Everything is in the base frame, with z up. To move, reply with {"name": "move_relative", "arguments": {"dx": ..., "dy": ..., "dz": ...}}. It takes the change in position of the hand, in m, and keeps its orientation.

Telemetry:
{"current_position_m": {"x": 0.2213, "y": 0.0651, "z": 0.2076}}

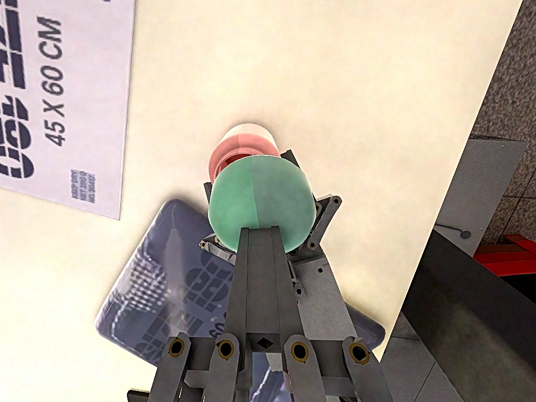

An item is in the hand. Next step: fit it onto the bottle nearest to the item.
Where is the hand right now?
{"x": 0.2213, "y": 0.0651, "z": 0.2076}
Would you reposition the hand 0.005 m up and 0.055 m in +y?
{"name": "move_relative", "arguments": {"dx": 0.0000, "dy": 0.0550, "dz": 0.0050}}
